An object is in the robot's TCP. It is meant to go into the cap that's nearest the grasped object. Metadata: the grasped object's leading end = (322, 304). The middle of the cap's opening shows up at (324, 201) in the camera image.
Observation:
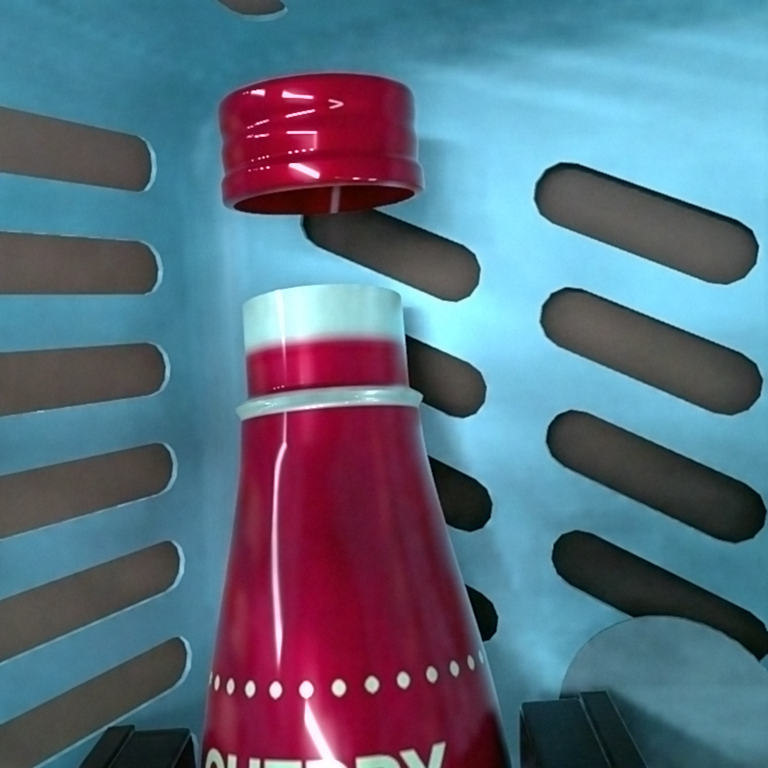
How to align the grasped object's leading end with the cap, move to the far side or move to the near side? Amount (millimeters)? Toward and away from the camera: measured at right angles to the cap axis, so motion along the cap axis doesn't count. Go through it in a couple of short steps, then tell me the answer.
Leading end at (322, 304), cap at (324, 201)
Gap along the axis ≈ 15.9 mm
Pushed straight in, it lands at (314, 215)
Its miss has a component of 13.7 px to the far side
Scale that way ≈ 0.82 px/mm
Offset = 13.7 / 0.82 = 16.7 mm
Answer: Near side, 16.7 mm
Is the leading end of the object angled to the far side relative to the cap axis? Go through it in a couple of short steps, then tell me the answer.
If it were straight, the object would be seen about 88° from end-on
It's seen about 77° from end-on
Its tail end leans 88 - 77 = 11° to the near side, so its leading end points to the far side
Answer: Yes
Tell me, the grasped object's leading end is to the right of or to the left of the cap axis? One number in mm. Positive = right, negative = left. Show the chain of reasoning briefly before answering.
Leading end at (322, 304), cap at (324, 201)
Gap along the axis ≈ 15.9 mm
Pushed straight in, it lands at (314, 215)
Its miss has a component of 11.1 px left
Scale that way ≈ 5.86 px/mm
Offset = 11.1 / 5.86 = 1.9 mm
Answer: -1.9
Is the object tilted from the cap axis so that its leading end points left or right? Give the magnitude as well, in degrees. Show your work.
Leading end at (322, 304)
50 mm back along its center line: (342, 585)
If it were straight, that would be at (345, 575)
The difference has a component of 2.9 px left
At about 5.6 px/mm, that's 2.9 / 5.6 = 0.5 mm
Its tail end leans asin(0.5 / 50) = 1° that way, so its leading end points right
Answer: Right, 1 degree
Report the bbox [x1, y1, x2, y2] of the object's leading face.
[242, 284, 400, 321]
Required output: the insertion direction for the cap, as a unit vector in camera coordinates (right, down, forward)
[-0.08, -1.00, -0.06]
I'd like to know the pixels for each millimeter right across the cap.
6.2
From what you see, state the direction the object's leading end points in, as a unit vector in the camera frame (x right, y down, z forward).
[-0.08, -0.99, 0.13]
